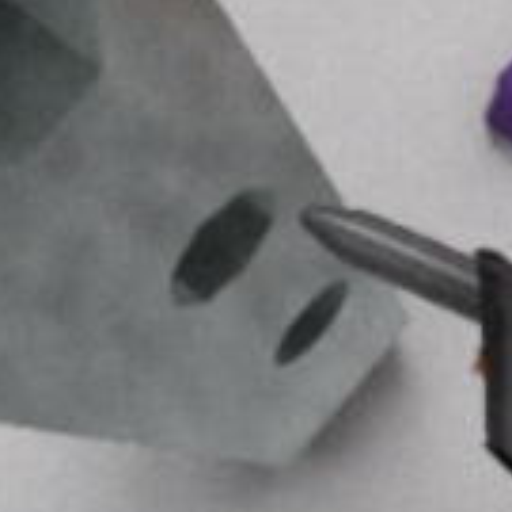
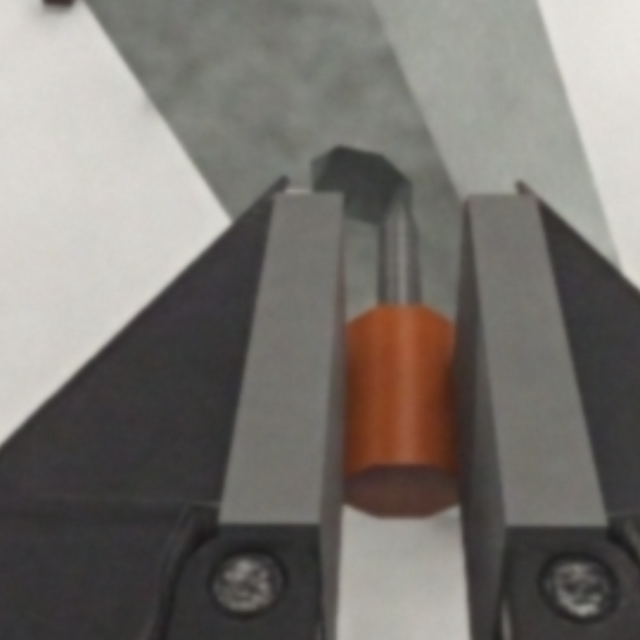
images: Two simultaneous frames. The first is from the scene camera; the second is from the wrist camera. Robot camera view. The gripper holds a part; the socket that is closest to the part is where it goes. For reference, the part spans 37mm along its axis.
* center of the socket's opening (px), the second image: [361, 187]
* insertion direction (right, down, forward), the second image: [0.29, -0.74, 0.61]
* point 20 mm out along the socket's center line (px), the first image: [389, 390]

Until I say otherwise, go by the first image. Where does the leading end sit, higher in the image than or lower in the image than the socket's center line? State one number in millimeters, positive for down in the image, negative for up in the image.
-6.9
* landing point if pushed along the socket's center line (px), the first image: [269, 187]
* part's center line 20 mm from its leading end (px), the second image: [400, 343]
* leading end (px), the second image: [398, 202]
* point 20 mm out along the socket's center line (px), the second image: [308, 312]

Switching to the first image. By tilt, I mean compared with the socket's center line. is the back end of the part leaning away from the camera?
yes

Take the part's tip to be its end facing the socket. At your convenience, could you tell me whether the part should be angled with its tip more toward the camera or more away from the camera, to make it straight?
Away
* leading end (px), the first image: [303, 214]
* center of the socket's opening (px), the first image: [224, 248]

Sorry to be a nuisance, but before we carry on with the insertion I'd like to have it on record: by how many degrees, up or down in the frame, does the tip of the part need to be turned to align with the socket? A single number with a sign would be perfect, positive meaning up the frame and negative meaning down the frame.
+15°

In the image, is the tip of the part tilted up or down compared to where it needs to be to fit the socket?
down
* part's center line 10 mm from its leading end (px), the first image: [405, 259]
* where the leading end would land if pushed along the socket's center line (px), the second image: [407, 177]
